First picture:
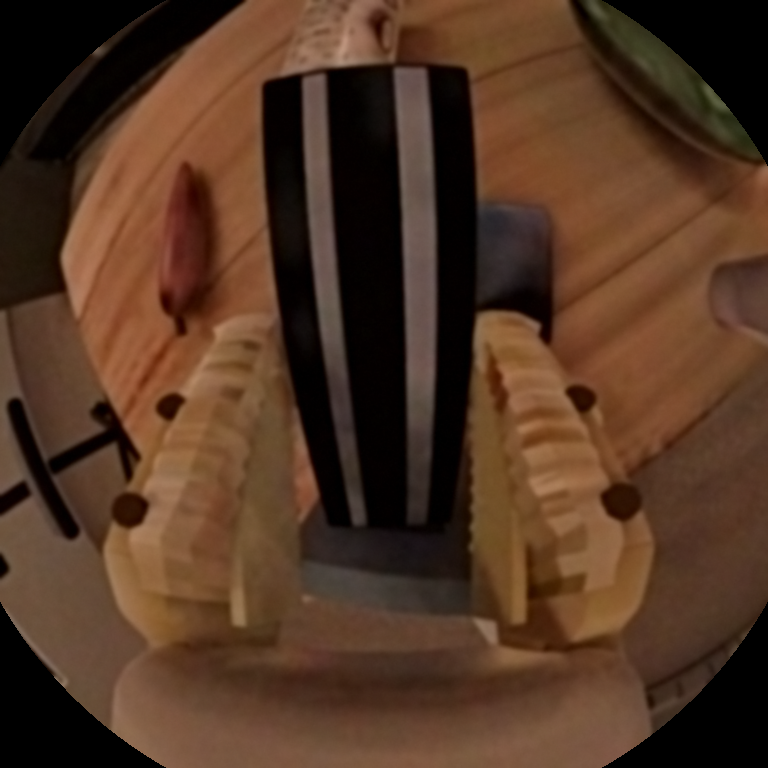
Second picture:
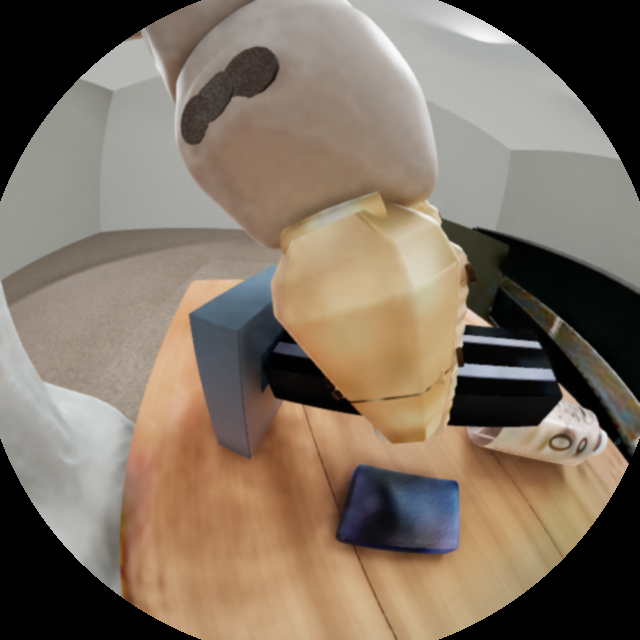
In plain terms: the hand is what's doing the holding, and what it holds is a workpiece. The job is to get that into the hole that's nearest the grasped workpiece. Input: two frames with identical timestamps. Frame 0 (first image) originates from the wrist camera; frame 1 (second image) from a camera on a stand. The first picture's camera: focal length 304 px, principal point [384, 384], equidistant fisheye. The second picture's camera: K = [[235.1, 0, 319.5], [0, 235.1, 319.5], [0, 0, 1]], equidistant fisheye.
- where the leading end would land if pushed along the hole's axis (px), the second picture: [280, 349]
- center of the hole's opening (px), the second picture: [281, 349]
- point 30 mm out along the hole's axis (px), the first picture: [386, 455]
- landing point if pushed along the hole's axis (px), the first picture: [389, 508]
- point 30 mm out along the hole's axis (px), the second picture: [325, 363]
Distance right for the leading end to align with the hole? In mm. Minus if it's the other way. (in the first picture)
0.0
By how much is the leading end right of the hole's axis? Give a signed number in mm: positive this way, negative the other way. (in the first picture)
0.0
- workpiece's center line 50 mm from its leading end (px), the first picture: [384, 417]
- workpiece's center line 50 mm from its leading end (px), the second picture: [364, 362]
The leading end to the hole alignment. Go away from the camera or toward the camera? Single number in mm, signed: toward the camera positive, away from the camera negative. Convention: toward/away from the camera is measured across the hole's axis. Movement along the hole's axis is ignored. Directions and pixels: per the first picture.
0.0
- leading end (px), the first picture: [389, 503]
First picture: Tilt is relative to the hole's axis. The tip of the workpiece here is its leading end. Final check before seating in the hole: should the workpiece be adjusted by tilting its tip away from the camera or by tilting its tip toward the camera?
It should be adjusted by tilting its tip 13° toward the camera.
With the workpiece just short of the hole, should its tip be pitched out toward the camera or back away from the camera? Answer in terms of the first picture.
Out toward the camera
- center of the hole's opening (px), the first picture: [389, 508]
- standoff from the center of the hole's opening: 3.7 mm
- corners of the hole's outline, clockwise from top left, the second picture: [298, 310], [294, 346], [261, 394], [261, 354]
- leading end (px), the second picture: [286, 351]
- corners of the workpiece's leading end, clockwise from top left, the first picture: [335, 481], [442, 478], [451, 524], [328, 528]
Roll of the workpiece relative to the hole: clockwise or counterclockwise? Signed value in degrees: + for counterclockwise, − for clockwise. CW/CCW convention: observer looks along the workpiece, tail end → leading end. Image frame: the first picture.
11
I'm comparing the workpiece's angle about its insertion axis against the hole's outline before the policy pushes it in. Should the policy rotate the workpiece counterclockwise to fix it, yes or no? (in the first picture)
No.
